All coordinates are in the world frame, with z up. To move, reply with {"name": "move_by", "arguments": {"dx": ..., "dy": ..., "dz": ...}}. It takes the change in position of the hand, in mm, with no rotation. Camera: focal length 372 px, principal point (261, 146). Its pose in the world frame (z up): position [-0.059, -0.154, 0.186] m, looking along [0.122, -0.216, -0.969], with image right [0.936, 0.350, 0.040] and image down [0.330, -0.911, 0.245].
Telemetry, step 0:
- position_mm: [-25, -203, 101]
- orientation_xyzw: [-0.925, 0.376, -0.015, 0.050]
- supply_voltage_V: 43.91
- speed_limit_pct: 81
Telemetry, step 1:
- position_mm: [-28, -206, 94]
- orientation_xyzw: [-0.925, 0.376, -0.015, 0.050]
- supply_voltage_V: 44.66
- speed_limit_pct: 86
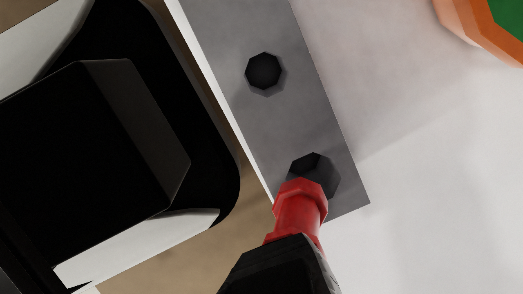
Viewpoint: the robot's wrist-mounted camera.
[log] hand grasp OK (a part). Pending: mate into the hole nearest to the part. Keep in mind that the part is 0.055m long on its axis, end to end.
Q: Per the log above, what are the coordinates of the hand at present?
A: [-28, -206, 94]

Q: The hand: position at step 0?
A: [-25, -203, 101]
